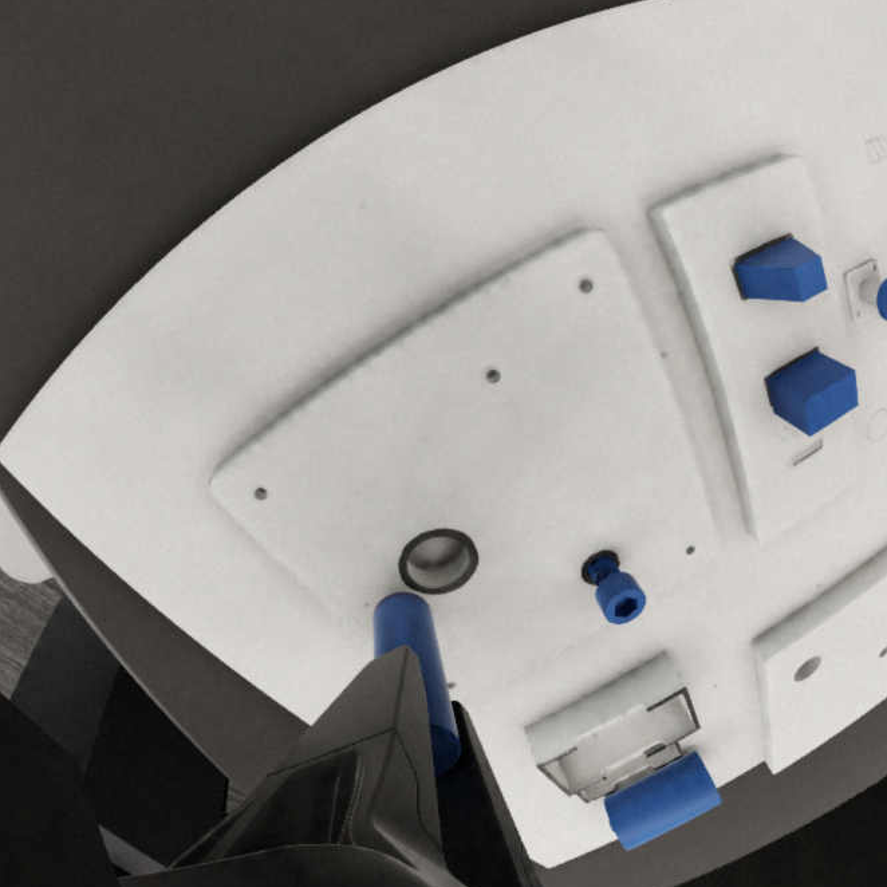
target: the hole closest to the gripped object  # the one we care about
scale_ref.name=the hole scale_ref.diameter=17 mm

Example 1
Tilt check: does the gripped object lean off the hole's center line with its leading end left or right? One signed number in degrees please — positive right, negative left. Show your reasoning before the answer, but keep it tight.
Leading end at (402, 616)
10 mm back along its center line: (405, 638)
If it were straight, that would be at (406, 642)
The difference has a component of 0.1 px left
At about 3.94 px/mm, that's 0.1 / 3.94 = 0.0 mm
Its rear end leans asin(0.0 / 10) = 0° that way
=> 0
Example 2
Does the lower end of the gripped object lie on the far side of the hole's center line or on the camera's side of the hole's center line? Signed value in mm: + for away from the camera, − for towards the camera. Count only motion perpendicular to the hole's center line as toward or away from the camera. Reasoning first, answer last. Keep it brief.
Leading end at (402, 616), hole at (438, 563)
Gap along the axis ≈ 8.4 mm
Pushed straight in, it lands at (399, 597)
Its miss has a component of 25.0 px away from the camera
Scale that way ≈ 2.85 px/mm
Offset = 25.0 / 2.85 = 8.8 mm
=> 8.8
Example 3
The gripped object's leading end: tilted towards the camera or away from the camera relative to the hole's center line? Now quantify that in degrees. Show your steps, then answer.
If it were straight, the gripped object would be seen about 42° from end-on
It's seen about 33° from end-on
Its rear end leans 42 - 33 = 9° towards the camera, so its leading end points away from the camera
=> away, 9°
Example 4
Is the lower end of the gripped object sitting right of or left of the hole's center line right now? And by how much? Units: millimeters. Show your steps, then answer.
Leading end at (402, 616), hole at (438, 563)
Gap along the axis ≈ 8.4 mm
Pushed straight in, it lands at (399, 597)
Its miss has a component of 45.3 px left
Scale that way ≈ 3.64 px/mm
Offset = 45.3 / 3.64 = 12.4 mm
=> left, 12.4 mm
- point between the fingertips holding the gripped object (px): (411, 683)
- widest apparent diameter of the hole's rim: 63 px
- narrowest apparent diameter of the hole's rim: 50 px
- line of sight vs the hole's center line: 37°
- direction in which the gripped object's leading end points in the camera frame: [-0.14, -0.46, 0.87]
